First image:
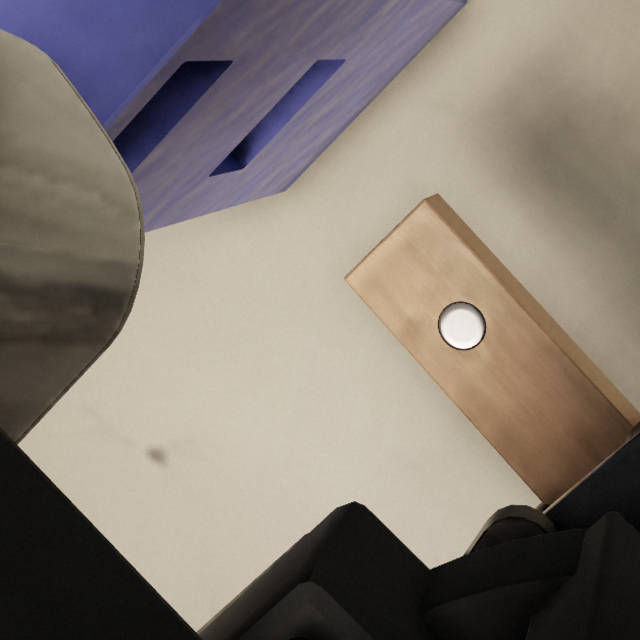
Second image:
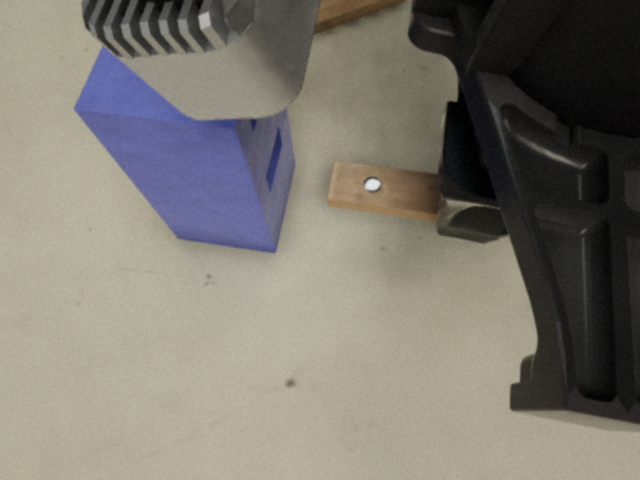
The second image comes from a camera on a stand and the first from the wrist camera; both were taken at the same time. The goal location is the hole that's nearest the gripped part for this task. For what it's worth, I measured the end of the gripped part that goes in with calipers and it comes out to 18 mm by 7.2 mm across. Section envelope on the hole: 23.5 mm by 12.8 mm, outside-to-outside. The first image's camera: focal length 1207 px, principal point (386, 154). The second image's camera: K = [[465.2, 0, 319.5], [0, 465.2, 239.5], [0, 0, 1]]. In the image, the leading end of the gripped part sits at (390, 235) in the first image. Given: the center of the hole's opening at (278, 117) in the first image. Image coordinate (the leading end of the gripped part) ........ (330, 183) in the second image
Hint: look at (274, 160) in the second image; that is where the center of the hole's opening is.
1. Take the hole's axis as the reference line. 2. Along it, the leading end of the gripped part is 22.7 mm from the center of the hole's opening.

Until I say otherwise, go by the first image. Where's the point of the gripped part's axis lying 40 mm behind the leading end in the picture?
(577, 440)

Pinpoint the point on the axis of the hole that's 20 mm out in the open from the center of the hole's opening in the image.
(372, 218)

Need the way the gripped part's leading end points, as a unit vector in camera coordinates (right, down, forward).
[-0.67, -0.73, 0.15]

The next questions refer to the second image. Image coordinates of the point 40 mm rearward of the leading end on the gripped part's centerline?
(429, 196)

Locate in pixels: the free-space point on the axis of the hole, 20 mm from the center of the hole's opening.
(324, 166)

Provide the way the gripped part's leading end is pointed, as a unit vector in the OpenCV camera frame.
[-0.98, -0.15, 0.10]

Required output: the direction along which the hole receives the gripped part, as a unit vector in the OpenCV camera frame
[-0.98, -0.14, 0.10]

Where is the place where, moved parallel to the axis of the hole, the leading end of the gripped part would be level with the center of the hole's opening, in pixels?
(275, 175)

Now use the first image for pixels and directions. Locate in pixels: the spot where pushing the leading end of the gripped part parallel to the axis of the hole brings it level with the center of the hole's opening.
(288, 125)

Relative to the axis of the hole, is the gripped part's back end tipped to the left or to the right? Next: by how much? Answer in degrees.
0°

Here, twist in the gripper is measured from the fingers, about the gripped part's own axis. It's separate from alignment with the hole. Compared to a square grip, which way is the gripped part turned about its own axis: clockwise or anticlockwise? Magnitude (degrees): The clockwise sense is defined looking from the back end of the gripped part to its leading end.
anticlockwise, 1°

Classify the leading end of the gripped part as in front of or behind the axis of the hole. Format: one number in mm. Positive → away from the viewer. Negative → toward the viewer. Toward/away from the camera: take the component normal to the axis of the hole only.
8

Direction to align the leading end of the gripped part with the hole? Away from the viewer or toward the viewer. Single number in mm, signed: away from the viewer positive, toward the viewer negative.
-8

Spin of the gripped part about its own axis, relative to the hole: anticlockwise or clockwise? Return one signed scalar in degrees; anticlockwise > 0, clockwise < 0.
1

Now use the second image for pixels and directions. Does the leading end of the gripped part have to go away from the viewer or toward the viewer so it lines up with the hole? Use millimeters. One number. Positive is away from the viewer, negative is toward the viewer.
-6
